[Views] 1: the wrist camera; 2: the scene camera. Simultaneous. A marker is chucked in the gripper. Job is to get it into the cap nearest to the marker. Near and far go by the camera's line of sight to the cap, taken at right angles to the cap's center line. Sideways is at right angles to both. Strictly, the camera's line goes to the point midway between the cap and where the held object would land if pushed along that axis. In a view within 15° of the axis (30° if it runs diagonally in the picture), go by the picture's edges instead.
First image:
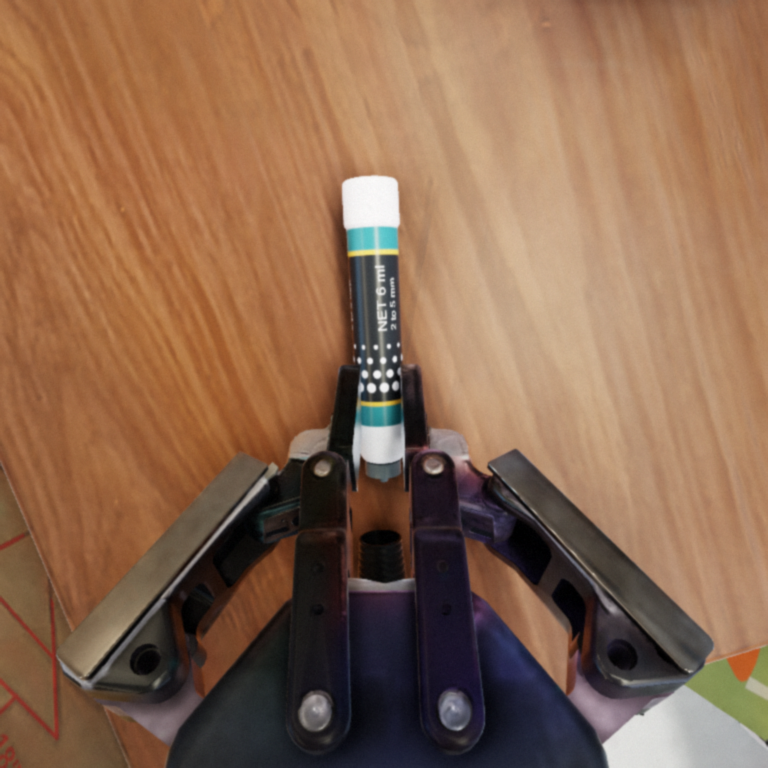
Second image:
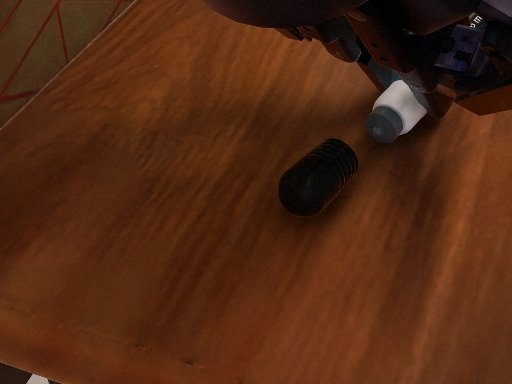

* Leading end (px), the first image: (384, 482)
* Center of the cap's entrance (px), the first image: (380, 537)
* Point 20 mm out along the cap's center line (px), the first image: (377, 483)
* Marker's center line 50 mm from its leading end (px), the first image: (377, 343)
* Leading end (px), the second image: (375, 134)
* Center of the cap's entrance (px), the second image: (338, 158)
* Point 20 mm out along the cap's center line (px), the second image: (369, 129)
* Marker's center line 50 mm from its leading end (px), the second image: (442, 62)
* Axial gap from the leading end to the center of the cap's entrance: 20.0 mm
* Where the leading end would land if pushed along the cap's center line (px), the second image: (344, 162)
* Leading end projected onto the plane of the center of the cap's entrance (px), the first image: (386, 536)

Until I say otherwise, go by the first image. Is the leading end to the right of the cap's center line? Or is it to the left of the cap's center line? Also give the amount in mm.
Right, 2.4 mm

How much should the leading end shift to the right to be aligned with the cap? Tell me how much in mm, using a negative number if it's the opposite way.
-2.4

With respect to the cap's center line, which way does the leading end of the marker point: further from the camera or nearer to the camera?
Further

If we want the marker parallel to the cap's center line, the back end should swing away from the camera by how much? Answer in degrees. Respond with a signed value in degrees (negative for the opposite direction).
6

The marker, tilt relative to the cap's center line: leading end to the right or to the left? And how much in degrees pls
0 degrees

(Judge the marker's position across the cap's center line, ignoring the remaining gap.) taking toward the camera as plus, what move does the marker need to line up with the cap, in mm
+0.8 mm

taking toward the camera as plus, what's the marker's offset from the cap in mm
-0.8 mm

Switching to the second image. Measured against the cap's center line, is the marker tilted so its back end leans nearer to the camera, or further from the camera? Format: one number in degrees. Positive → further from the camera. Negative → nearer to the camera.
-5

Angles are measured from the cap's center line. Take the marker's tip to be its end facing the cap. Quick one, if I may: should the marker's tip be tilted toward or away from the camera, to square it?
Toward

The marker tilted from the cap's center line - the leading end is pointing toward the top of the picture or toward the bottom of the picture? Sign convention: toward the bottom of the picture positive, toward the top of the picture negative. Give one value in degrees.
3

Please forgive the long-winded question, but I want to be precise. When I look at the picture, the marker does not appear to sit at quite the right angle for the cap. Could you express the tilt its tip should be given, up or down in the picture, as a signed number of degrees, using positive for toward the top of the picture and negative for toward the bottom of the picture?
+3°
